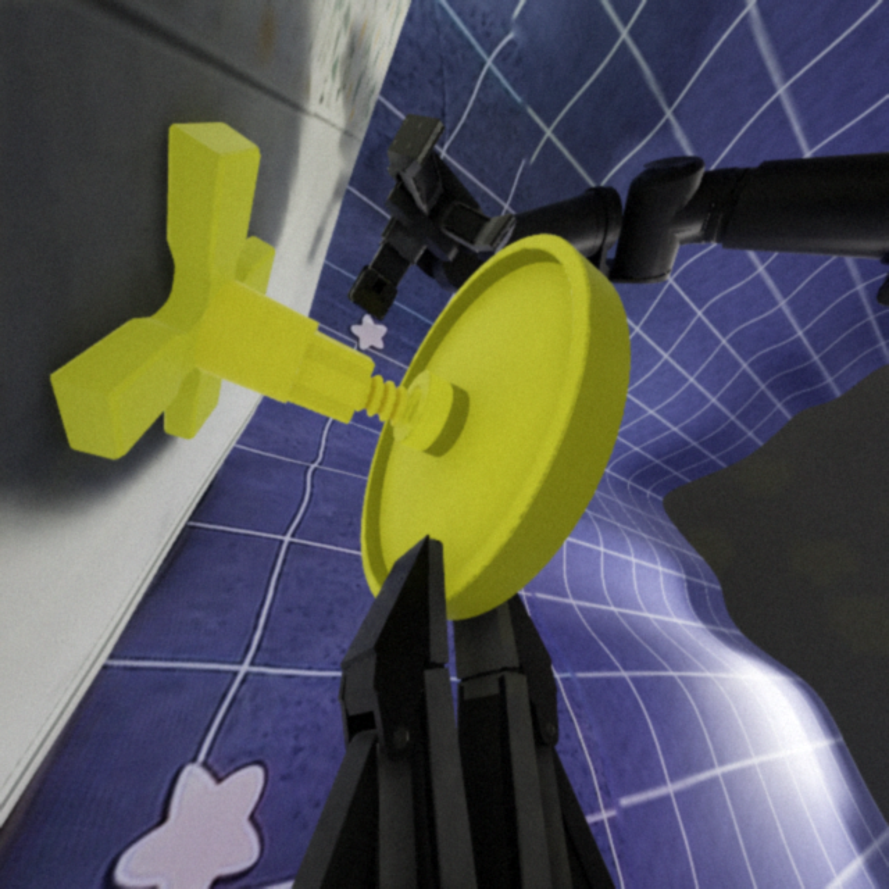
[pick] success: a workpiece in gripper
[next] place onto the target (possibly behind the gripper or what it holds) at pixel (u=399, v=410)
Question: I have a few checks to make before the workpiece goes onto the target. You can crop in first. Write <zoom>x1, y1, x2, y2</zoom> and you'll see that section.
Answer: <zoom>370, 370, 510, 510</zoom>
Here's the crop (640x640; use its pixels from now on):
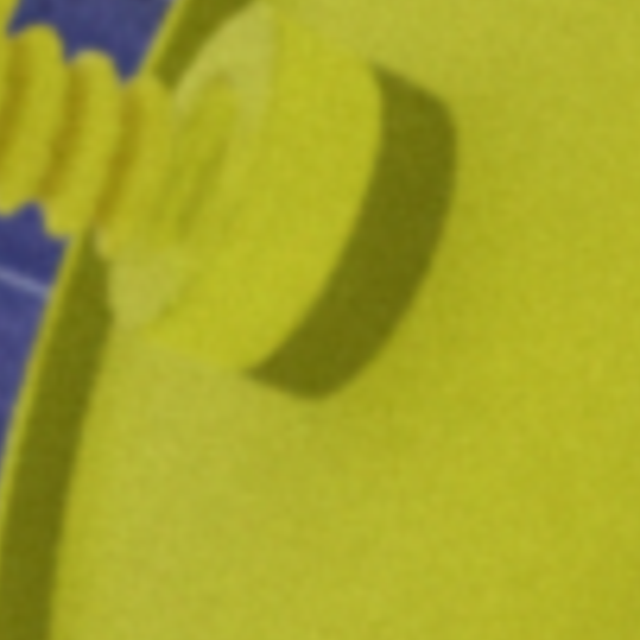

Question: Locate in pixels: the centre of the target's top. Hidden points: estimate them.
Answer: [137, 184]

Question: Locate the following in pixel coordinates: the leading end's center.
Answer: [186, 166]

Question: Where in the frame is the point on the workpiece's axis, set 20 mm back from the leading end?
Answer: [330, 230]

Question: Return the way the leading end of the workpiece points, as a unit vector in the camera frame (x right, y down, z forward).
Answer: [-0.84, -0.34, -0.42]

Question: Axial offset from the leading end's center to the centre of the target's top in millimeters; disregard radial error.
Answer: 2.8 mm

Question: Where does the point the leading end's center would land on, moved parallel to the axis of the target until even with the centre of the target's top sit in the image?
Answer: [165, 157]

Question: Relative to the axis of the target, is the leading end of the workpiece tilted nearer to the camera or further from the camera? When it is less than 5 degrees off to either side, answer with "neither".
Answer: neither

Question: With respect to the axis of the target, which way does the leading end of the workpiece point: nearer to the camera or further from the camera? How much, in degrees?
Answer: 1 degree further

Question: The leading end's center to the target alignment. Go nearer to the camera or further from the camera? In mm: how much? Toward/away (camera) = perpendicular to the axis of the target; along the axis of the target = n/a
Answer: Hard to tell from this view: somewhere between 3.0 mm further and 15.0 mm further. A closer look or another angle would help.
